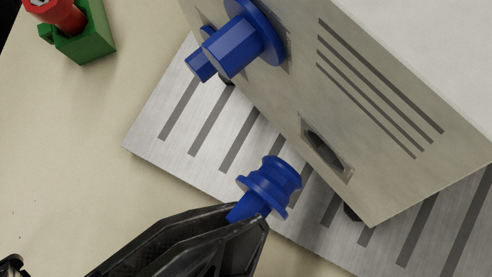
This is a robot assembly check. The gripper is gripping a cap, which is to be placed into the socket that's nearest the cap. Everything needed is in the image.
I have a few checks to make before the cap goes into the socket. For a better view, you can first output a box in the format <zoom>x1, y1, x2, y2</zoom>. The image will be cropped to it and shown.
<zoom>170, 50, 370, 250</zoom>
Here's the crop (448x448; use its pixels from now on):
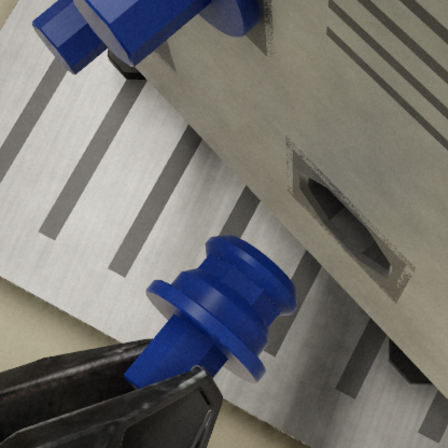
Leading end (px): (260, 264)
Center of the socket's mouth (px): (344, 225)
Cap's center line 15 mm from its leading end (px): (201, 335)
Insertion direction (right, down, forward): [0.76, -0.65, 0.09]
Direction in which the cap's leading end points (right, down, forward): [0.64, -0.74, 0.22]
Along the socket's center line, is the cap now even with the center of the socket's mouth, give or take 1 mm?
No
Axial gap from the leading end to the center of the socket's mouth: 13.8 mm
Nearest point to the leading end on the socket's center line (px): (279, 282)
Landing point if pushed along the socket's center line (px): (323, 209)
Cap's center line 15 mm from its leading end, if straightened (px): (190, 324)
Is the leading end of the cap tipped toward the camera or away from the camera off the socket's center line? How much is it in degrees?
6° away
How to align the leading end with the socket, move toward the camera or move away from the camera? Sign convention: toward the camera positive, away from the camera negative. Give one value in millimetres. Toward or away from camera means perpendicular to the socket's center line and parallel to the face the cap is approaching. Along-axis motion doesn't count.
3.9
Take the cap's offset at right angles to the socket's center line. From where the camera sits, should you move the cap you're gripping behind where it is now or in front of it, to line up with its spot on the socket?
In front
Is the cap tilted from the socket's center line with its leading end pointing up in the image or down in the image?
Up
